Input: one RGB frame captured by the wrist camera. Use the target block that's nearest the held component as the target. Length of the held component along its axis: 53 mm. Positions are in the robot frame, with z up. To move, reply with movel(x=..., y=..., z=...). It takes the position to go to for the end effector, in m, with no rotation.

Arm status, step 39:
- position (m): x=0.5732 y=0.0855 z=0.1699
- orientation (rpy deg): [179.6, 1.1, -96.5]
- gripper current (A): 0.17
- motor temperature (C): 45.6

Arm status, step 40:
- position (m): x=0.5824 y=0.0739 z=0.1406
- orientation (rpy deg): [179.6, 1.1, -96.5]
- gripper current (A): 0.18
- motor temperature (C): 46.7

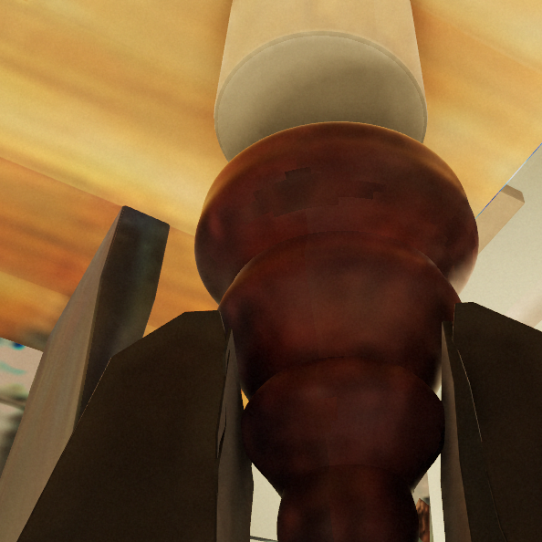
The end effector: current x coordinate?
0.5824 m

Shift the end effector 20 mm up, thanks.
movel(x=0.5824, y=0.0739, z=0.1606)

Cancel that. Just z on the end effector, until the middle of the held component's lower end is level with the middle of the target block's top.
movel(x=0.5824, y=0.0739, z=0.1283)
